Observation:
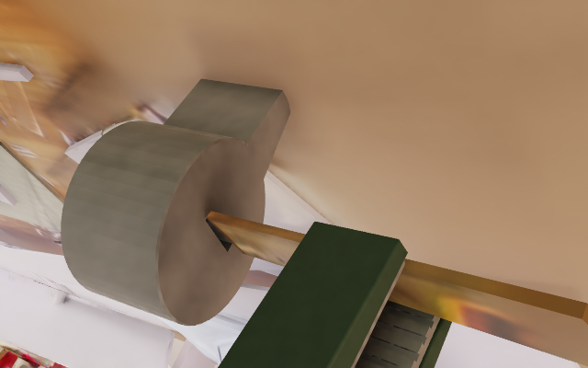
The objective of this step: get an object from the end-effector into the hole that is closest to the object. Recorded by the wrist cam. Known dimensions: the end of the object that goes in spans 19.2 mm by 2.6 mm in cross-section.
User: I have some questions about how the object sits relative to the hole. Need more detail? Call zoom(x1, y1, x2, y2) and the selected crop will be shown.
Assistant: zoom(150, 120, 340, 310)
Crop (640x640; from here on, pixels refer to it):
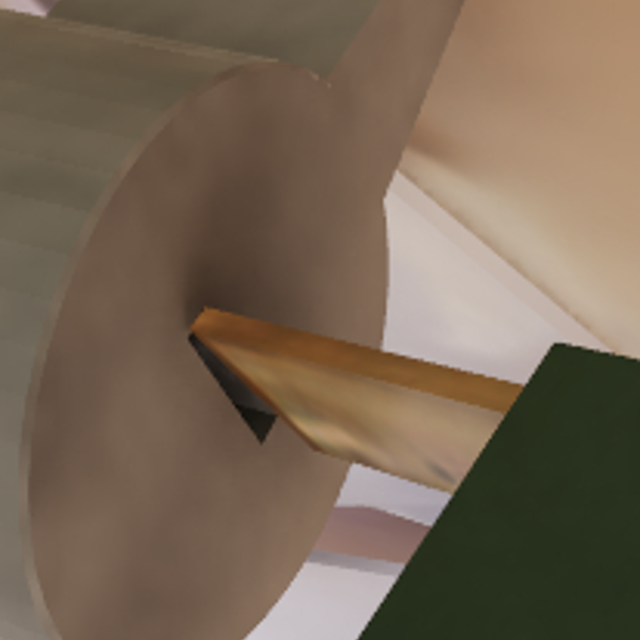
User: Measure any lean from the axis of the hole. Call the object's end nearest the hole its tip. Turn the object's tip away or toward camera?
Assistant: toward
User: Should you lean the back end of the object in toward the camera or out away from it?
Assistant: away
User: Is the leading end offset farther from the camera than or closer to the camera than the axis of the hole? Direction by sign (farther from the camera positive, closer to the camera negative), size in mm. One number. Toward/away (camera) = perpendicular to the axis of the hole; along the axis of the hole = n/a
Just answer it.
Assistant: -4
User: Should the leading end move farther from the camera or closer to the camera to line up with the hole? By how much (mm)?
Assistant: 4 mm farther
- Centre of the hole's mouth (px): (234, 379)
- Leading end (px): (257, 379)
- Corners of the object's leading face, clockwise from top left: (205, 306), (320, 425), (306, 448), (189, 329)
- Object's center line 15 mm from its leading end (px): (369, 411)
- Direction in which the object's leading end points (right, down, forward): [-0.72, -0.12, 0.69]
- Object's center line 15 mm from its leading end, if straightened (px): (402, 418)
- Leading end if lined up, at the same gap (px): (275, 390)
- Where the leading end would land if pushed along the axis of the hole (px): (215, 368)
